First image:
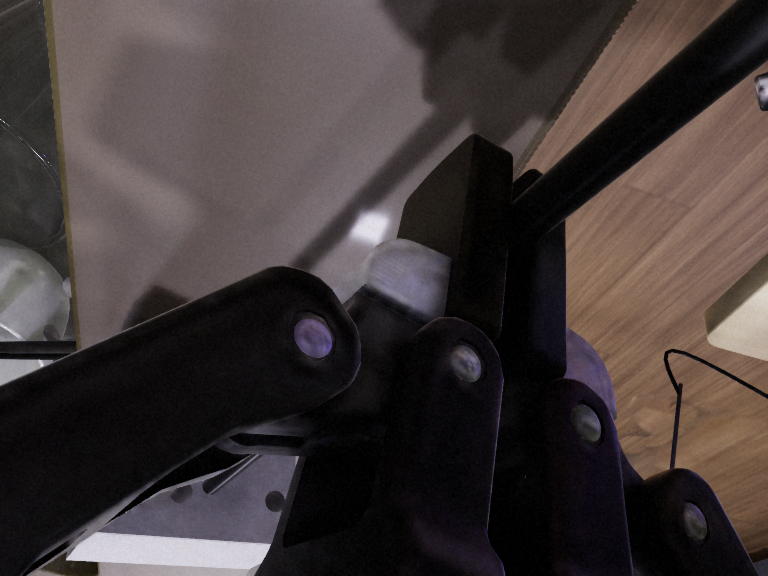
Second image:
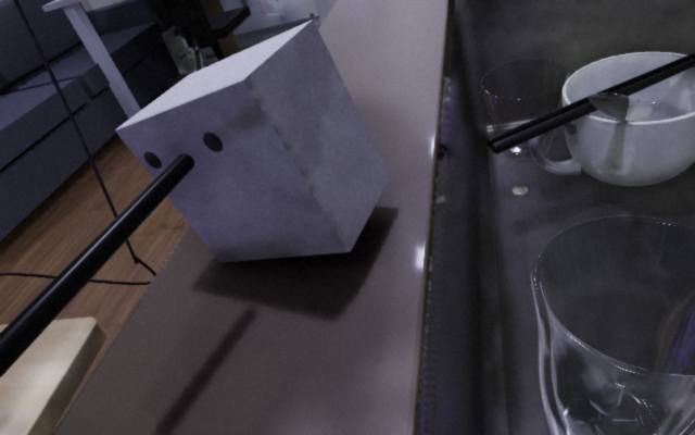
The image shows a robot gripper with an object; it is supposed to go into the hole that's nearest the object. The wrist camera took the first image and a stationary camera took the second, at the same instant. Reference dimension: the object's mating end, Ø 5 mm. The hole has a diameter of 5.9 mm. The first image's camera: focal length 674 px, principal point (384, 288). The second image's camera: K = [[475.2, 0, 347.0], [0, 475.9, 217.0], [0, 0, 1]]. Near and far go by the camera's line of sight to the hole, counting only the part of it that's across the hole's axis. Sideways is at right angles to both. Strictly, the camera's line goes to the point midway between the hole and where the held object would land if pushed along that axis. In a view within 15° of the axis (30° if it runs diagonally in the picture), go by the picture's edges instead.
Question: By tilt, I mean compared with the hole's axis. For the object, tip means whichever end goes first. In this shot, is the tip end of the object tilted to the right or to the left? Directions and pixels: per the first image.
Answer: It's tilted to the left.

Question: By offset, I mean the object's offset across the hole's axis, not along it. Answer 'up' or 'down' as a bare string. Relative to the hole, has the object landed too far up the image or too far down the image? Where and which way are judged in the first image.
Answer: up

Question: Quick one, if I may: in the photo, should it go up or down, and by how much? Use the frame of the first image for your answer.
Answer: Down, 0.9 mm

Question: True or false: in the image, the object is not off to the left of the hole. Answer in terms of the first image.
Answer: True

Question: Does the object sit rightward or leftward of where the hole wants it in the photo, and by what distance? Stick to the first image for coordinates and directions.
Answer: Rightward, 5.9 mm

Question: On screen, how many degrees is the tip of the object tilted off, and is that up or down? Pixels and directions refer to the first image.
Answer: 4°, down

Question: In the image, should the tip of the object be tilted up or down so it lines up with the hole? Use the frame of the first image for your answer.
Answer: up

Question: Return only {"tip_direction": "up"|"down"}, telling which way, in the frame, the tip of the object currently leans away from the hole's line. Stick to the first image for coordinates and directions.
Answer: {"tip_direction": "down"}
